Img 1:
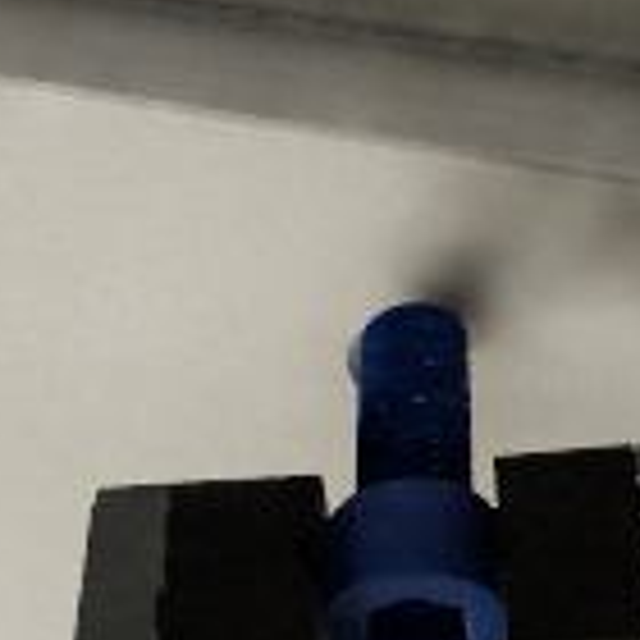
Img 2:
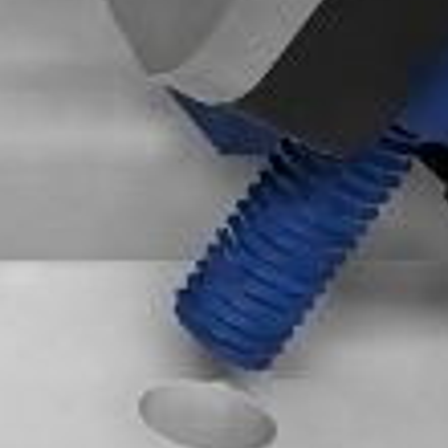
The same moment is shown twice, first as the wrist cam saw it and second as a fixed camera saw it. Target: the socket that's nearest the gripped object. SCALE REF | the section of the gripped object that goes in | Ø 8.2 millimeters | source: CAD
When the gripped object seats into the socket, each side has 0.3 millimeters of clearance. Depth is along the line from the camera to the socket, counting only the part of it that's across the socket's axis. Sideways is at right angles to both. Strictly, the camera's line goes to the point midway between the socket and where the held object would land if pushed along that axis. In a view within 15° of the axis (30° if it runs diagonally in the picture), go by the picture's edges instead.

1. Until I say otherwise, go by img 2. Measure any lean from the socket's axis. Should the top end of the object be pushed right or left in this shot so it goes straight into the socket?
Left.

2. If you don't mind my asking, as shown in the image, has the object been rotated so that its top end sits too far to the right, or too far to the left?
Its top end sits 21° too far to the right.

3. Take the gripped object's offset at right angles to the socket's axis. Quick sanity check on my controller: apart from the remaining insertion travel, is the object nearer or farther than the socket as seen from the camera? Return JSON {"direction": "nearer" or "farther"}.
{"direction": "farther"}

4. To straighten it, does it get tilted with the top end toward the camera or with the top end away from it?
Top toward
